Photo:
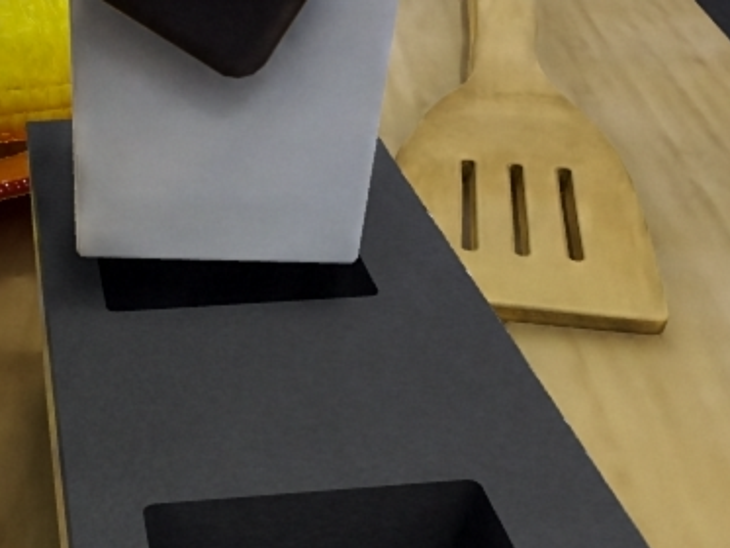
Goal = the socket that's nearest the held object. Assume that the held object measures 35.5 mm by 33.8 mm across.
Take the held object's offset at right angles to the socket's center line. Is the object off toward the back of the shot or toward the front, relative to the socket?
Toward the front

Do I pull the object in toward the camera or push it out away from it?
Push it out away from the camera, 1.0 mm.

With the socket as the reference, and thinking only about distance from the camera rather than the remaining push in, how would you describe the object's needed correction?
Further from the camera

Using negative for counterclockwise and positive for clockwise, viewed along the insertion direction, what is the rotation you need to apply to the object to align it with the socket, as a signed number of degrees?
-8.1°

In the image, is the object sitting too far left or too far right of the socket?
Left

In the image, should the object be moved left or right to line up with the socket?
Right
